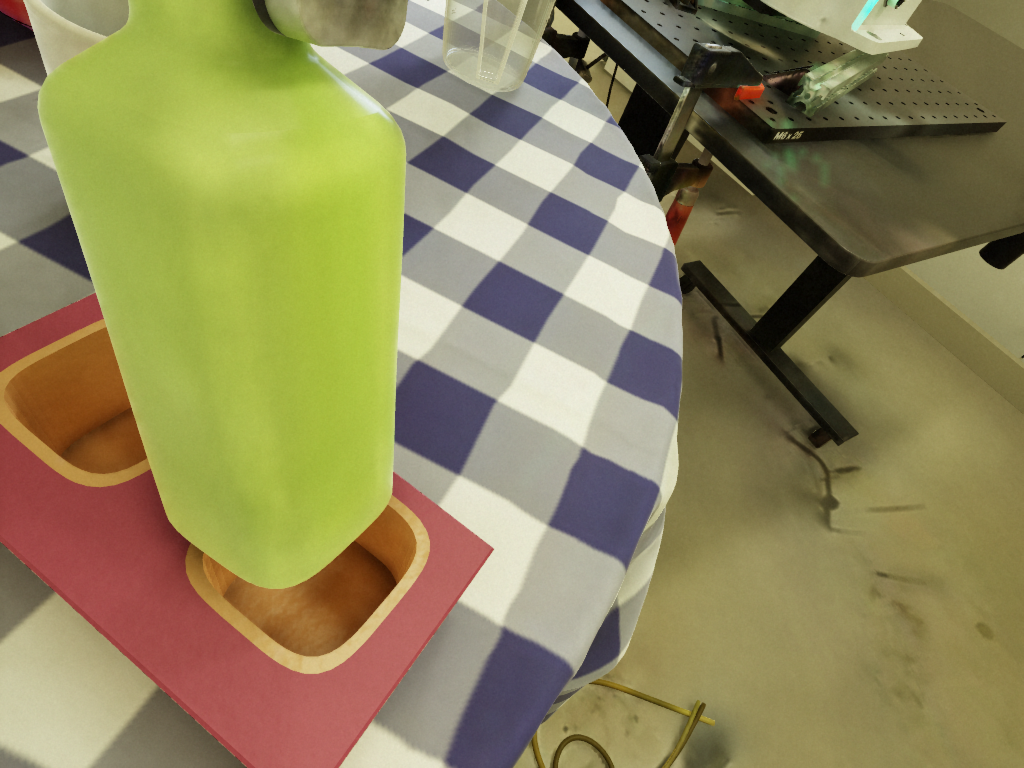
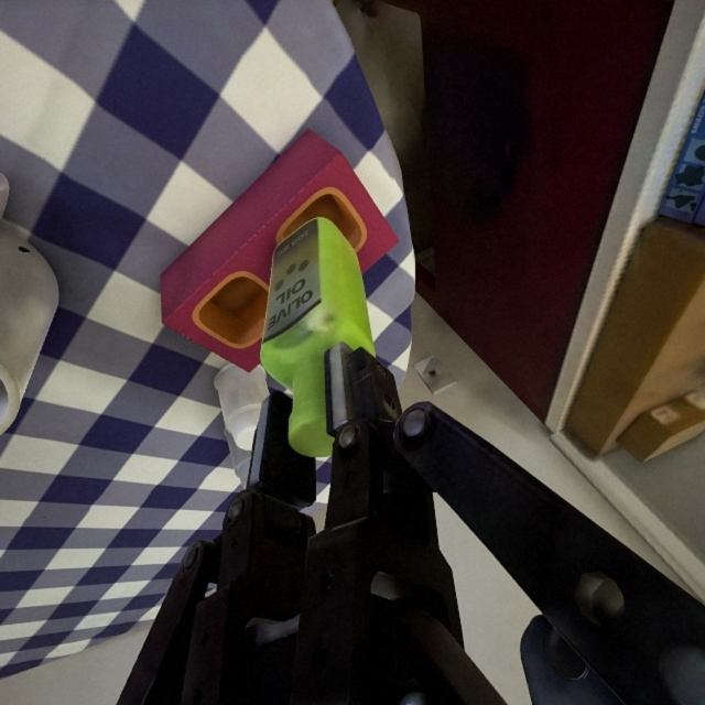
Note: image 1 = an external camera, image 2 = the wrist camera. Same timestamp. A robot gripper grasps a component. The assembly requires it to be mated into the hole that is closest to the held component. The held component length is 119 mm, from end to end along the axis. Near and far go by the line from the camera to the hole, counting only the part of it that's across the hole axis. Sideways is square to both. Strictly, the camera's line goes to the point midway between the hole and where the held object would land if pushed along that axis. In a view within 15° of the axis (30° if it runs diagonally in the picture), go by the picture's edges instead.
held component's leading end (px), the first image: [286, 502]
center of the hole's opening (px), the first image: [316, 549]
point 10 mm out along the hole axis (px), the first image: [316, 532]
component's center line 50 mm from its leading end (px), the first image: [263, 317]
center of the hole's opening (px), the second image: [323, 237]
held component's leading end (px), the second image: [316, 257]
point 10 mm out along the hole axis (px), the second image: [329, 244]
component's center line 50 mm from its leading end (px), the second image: [321, 310]
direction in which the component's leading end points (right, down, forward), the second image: [-0.12, -0.68, 0.72]
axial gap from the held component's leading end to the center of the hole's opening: 11 mm
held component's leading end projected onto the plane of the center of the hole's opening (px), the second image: [310, 248]
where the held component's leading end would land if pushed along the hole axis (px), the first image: [287, 521]
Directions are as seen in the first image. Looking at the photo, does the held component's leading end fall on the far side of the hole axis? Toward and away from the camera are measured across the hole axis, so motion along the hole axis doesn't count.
yes
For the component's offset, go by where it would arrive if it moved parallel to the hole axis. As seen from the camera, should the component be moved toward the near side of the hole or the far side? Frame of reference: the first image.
near
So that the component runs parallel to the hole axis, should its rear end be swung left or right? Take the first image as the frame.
right
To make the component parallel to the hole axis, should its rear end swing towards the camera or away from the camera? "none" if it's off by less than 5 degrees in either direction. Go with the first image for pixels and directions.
towards
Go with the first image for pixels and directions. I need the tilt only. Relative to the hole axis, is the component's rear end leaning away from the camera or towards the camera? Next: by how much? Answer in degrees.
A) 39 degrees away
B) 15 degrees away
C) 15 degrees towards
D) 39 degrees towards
B
